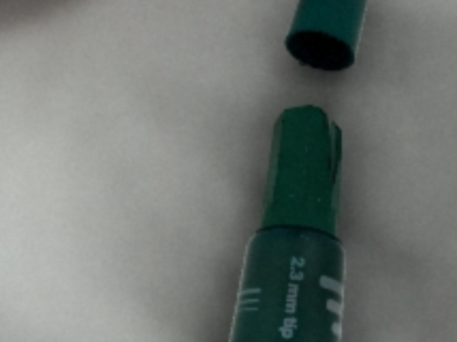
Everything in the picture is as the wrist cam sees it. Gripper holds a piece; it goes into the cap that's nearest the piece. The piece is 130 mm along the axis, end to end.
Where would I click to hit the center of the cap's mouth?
[319, 51]

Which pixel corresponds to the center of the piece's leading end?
[308, 126]

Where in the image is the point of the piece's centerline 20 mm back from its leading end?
[301, 204]

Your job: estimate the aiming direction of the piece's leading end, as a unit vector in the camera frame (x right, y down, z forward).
[0.16, -0.91, 0.39]

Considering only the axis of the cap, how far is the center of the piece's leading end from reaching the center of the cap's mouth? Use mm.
20.1 mm

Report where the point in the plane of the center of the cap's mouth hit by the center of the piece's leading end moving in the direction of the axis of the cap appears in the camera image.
[329, 54]

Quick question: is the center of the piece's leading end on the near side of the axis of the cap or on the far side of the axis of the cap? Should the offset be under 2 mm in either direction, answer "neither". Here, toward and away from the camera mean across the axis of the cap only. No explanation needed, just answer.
neither

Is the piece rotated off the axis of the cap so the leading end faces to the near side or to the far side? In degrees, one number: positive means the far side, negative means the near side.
+15.7

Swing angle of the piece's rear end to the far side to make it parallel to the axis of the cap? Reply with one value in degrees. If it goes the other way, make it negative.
+15.7

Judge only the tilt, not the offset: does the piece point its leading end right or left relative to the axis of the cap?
Left

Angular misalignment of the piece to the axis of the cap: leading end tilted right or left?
Left
